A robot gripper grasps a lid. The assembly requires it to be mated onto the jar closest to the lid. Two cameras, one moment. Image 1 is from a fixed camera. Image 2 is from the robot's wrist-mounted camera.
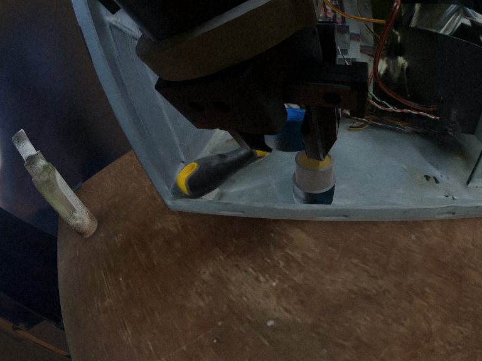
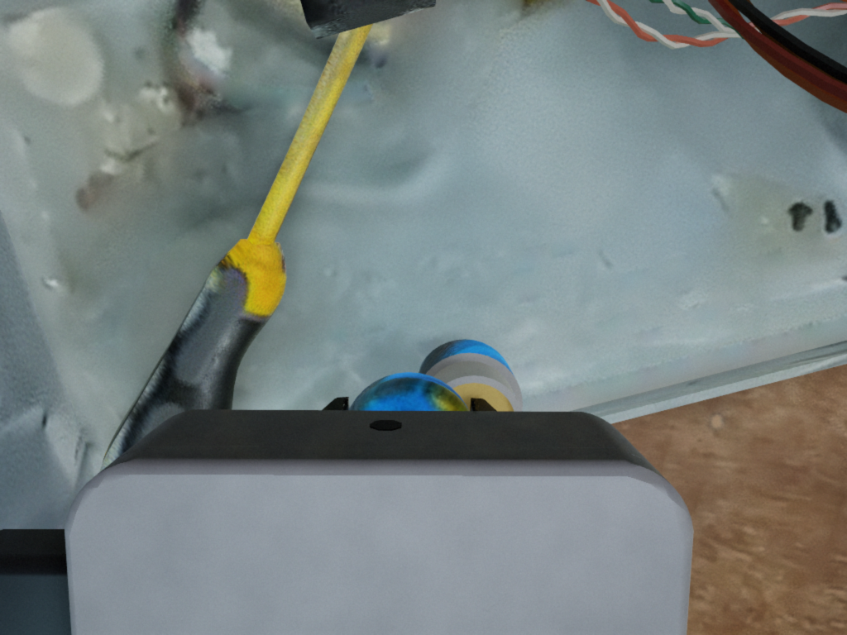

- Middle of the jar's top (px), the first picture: (314, 158)
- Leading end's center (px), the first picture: (289, 141)
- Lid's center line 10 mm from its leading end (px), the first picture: (289, 127)
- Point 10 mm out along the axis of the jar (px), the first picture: (314, 145)
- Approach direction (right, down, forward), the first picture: [0.20, 0.73, 0.65]
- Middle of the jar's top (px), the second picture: (473, 424)
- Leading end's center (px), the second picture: (408, 437)
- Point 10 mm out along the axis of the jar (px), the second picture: (476, 437)
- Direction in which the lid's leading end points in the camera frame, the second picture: [-0.02, -0.01, 1.00]
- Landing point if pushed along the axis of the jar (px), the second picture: (409, 423)
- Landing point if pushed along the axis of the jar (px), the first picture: (290, 154)

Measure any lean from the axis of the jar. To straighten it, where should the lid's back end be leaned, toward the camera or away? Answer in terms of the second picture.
It should be leaned away from the camera.

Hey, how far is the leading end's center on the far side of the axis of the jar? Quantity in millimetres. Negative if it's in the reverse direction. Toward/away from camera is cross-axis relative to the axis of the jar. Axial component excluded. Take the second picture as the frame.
-2

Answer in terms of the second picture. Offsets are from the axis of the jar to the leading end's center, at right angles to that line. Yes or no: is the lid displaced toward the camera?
Yes

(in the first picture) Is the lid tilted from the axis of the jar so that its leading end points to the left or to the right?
Left
